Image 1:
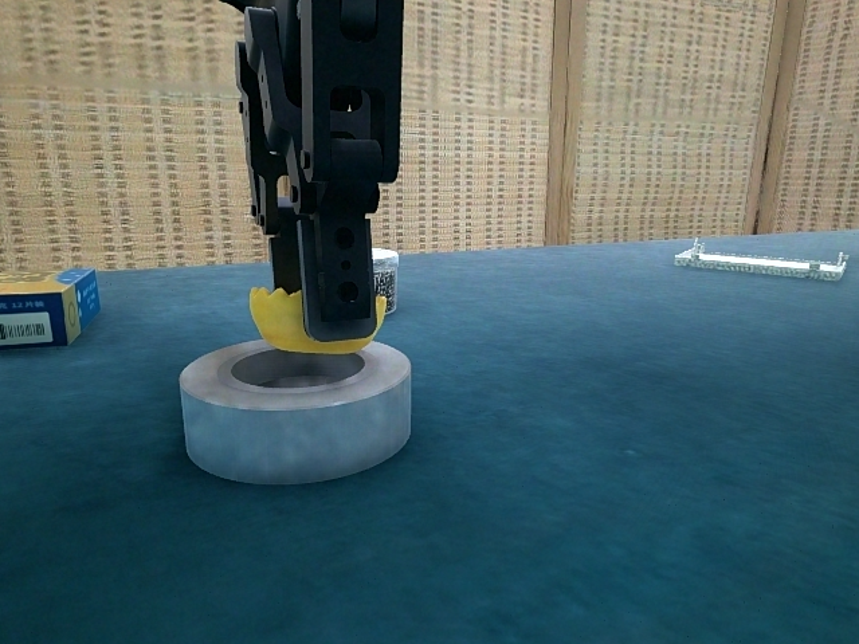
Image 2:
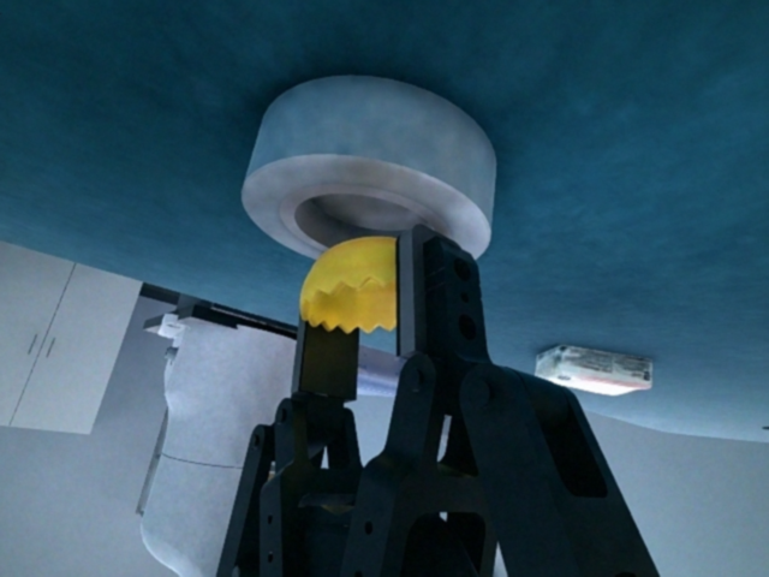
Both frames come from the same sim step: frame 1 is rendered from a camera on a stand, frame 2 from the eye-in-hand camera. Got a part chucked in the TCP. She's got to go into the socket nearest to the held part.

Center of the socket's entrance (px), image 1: (299,365)
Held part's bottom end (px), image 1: (316,350)
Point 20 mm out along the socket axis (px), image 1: (296,310)
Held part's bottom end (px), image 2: (370,255)
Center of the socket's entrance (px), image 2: (365,231)
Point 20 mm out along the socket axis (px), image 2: (354,289)
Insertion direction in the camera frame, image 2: [0.15, -0.94, 0.31]
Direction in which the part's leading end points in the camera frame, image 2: [-0.09, -0.92, 0.37]
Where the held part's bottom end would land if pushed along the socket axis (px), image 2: (373,240)
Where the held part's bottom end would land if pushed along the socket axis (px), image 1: (316,365)

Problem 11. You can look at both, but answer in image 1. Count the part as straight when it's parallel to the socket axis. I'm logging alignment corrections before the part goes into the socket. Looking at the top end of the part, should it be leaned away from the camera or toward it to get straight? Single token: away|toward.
toward

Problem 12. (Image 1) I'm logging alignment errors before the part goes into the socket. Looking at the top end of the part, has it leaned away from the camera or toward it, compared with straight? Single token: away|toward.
away

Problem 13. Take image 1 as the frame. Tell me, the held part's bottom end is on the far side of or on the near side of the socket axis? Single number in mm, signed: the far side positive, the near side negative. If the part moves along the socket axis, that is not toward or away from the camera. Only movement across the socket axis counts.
-2

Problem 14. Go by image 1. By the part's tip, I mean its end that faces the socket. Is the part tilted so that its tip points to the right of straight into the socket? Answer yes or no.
no

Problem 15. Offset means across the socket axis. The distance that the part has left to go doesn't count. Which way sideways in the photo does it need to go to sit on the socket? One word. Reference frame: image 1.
left

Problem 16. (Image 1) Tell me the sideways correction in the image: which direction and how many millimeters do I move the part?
Left, 6 mm

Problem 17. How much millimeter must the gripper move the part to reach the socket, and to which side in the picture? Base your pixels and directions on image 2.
3 mm to the left

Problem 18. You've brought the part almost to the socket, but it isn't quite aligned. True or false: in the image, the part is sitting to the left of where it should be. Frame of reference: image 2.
False
